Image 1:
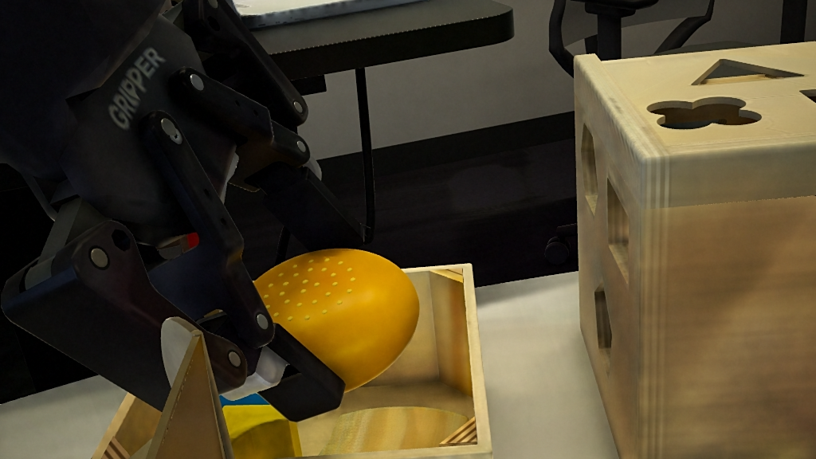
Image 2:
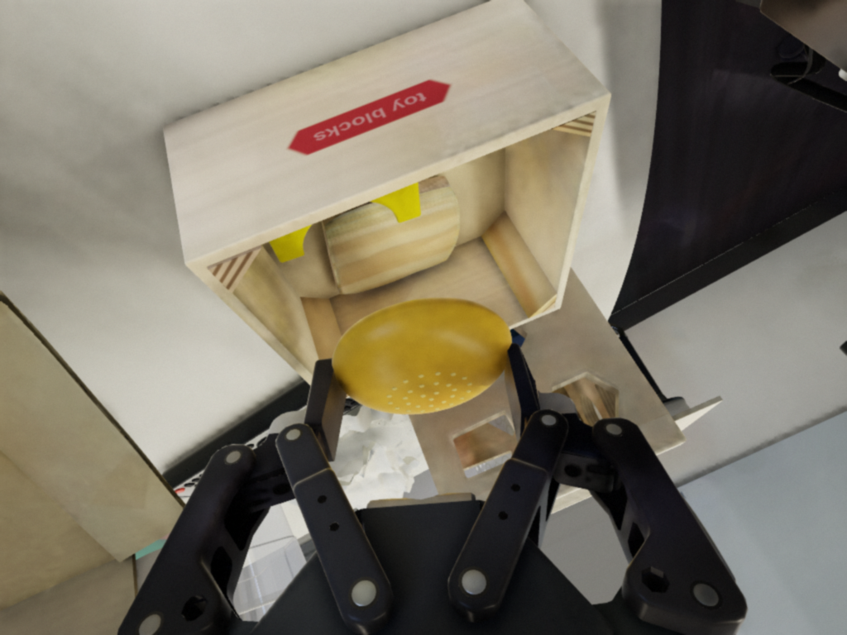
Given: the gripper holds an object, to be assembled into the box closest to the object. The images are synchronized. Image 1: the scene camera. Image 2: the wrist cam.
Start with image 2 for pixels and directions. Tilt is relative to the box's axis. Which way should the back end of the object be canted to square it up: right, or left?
It should be canted right.
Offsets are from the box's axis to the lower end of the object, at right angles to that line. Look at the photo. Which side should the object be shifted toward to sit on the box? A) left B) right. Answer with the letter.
B
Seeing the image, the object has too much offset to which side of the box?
The left
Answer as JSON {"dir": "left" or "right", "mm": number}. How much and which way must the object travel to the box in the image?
{"dir": "right", "mm": 13.0}
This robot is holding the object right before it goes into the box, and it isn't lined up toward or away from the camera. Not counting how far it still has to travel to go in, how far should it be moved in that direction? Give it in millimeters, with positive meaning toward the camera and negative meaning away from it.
+9.0 mm
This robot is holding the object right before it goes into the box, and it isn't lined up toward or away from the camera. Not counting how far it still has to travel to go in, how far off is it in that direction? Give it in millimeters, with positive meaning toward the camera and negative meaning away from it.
-9.0 mm
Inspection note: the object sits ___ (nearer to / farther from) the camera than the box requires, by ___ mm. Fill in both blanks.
Farther from, 9.0 mm
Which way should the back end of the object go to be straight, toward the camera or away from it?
Away from the camera, by 6°.
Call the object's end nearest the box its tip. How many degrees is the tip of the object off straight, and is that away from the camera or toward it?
6°, away from the camera
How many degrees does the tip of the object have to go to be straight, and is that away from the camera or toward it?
6°, toward the camera
